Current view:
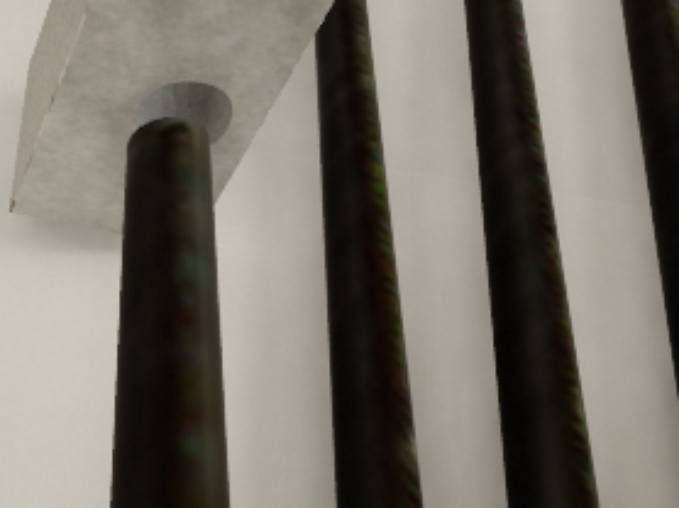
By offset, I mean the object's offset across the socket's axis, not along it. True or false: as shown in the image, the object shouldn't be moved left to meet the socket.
True
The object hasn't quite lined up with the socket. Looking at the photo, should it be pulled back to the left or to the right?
It should be pulled back to the right.
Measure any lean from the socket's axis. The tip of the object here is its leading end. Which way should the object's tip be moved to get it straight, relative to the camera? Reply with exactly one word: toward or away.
toward
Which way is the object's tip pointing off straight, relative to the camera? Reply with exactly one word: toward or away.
away
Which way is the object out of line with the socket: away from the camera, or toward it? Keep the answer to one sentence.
It is out of line toward the camera.
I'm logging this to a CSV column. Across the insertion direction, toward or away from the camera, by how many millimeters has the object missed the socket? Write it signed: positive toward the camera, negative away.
5.6
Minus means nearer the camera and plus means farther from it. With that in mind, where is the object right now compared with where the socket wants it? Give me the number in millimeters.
-5.6 mm
